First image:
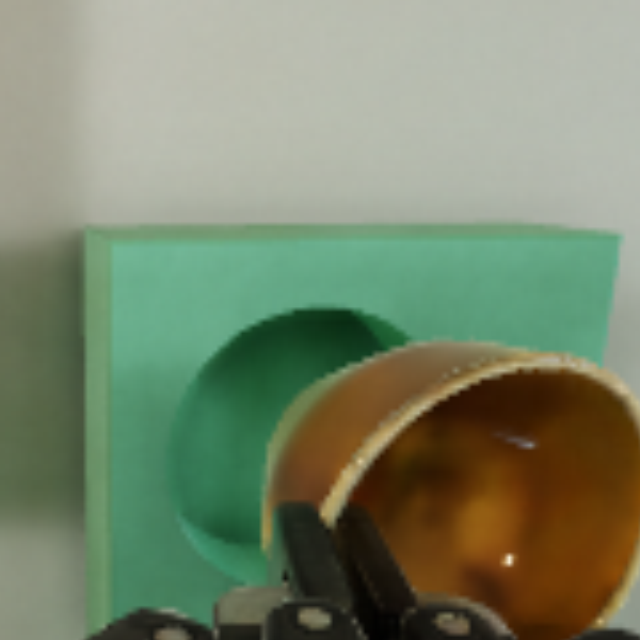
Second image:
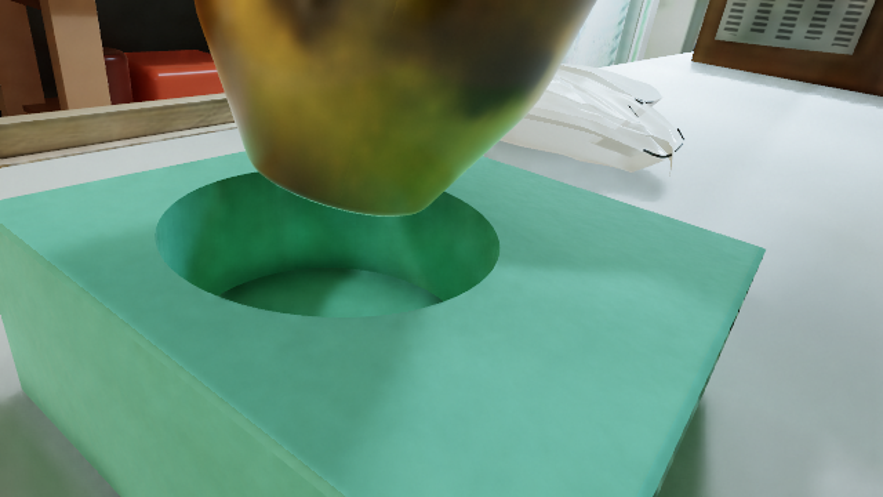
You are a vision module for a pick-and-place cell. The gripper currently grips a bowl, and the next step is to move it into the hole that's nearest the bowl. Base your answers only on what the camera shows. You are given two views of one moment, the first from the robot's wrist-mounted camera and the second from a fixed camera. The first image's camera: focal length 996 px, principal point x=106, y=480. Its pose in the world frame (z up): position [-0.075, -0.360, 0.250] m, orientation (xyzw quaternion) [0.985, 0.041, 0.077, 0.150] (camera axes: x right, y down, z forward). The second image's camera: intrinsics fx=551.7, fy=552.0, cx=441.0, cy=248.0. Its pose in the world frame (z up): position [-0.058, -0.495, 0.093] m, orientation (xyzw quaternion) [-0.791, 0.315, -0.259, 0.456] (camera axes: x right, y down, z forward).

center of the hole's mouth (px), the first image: x=311, y=455
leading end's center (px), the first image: x=340, y=448
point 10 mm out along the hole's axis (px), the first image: x=327, y=468
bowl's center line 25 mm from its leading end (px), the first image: x=407, y=494
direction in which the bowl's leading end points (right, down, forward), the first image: [-0.32, -0.39, 0.86]
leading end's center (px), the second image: x=340, y=181
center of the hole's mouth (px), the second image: x=338, y=223
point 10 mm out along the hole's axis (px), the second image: x=339, y=177
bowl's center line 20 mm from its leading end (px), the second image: x=365, y=86
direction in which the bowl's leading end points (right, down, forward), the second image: [-0.31, 0.88, 0.35]
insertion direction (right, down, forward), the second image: [-0.12, 0.88, 0.45]
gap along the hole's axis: 7.0 mm
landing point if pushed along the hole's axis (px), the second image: x=339, y=213
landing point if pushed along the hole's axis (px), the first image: x=328, y=439
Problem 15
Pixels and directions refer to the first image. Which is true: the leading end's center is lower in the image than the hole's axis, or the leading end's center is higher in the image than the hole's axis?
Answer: higher
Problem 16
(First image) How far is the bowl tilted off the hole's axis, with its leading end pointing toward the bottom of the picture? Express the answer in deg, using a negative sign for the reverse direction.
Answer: -6.0
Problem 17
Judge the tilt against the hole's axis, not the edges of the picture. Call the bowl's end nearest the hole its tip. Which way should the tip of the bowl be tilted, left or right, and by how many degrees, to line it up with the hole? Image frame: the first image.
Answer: Right, 10.7 degrees
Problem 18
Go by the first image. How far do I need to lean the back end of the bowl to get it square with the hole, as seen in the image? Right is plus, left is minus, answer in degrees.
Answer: -10.7°
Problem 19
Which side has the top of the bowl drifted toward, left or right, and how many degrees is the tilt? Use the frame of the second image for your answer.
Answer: Right, 11.8°
